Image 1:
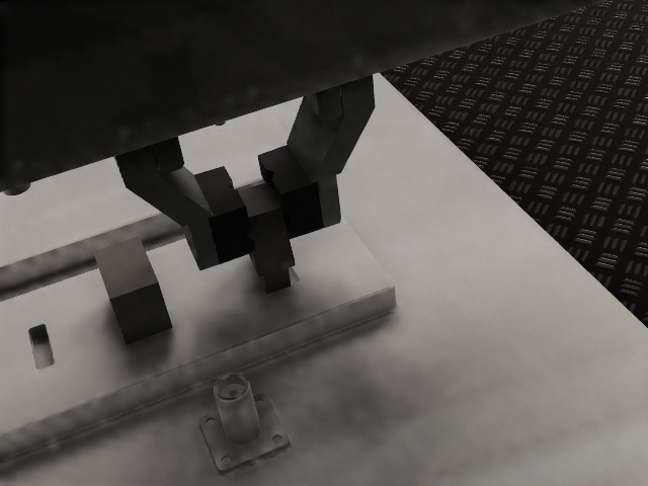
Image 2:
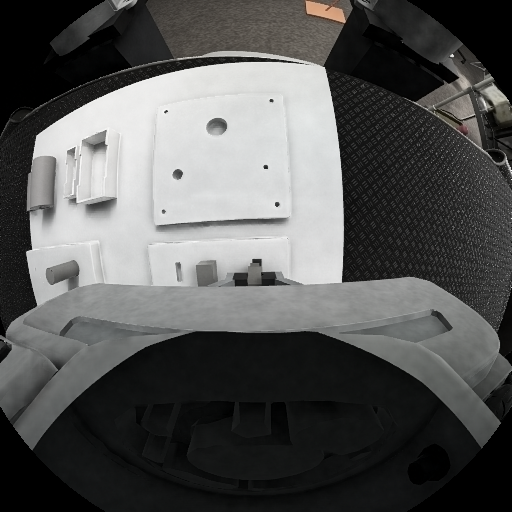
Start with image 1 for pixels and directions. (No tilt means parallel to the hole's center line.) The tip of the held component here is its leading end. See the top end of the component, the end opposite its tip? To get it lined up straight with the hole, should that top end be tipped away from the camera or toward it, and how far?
Away from the camera, 10 degrees.

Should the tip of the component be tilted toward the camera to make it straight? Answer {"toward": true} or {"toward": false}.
{"toward": true}

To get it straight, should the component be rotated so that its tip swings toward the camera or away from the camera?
Toward the camera

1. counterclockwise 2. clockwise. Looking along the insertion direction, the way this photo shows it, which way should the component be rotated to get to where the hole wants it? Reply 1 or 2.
1

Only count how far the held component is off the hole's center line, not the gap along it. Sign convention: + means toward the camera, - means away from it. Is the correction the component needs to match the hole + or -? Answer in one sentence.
The correction is -.

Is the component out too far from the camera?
No

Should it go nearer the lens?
No

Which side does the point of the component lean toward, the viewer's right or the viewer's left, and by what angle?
The viewer's left, 2°

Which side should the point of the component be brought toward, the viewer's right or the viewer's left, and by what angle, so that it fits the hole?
The viewer's right, 2°

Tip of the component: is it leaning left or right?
Left.

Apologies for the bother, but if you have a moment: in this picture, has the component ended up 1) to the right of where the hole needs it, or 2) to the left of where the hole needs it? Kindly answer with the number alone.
2

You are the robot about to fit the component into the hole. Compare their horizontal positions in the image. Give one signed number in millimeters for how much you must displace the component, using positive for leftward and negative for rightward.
-2 mm
